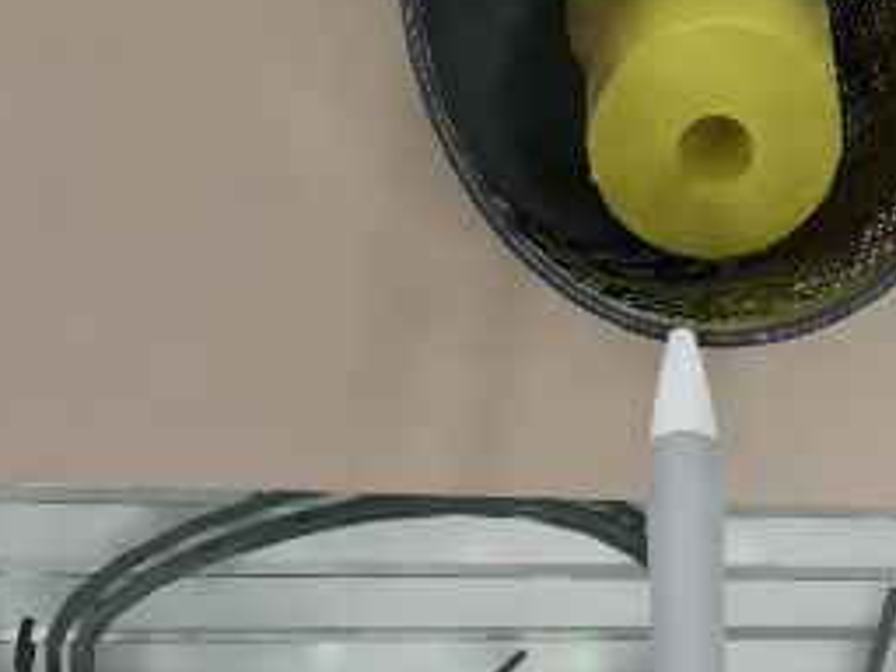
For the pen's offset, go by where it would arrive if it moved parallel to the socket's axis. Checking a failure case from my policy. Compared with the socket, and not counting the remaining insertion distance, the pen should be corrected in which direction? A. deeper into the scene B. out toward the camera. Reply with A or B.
A
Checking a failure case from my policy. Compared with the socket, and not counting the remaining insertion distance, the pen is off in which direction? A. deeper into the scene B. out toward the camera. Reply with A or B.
B
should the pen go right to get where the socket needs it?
yes
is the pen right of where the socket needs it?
no
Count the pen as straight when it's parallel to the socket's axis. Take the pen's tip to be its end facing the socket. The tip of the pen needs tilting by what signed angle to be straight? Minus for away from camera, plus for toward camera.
-23°
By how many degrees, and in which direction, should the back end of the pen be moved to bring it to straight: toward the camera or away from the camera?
23°, toward the camera
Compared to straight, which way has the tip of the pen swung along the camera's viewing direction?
Toward the camera
